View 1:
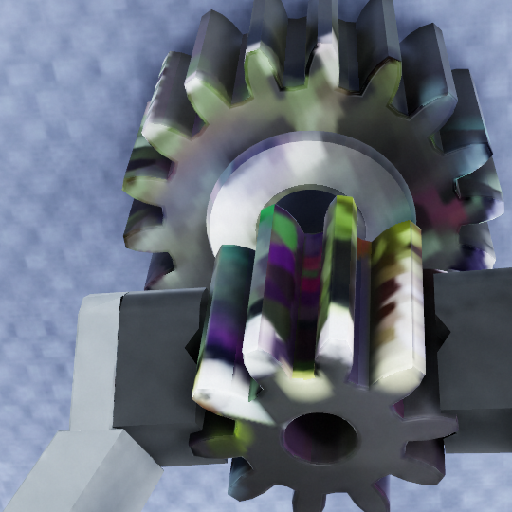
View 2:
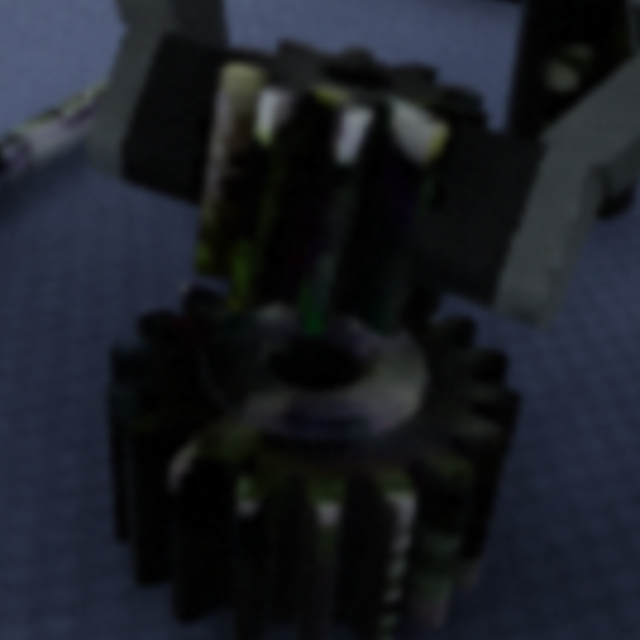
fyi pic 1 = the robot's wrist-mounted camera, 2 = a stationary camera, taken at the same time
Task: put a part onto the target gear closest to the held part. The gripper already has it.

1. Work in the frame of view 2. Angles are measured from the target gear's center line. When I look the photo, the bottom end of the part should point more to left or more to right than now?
right
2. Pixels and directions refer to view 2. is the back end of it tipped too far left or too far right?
right
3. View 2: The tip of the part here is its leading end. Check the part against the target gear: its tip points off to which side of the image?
Left
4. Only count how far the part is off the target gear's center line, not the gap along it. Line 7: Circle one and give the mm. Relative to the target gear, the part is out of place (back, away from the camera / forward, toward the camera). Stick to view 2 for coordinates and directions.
Back, away from the camera, 4.0 mm
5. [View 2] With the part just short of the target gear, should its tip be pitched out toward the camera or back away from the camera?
Back away from the camera
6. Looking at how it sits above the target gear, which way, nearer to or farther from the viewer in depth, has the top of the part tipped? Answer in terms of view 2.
Away from the viewer
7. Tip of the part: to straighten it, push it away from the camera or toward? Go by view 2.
Away
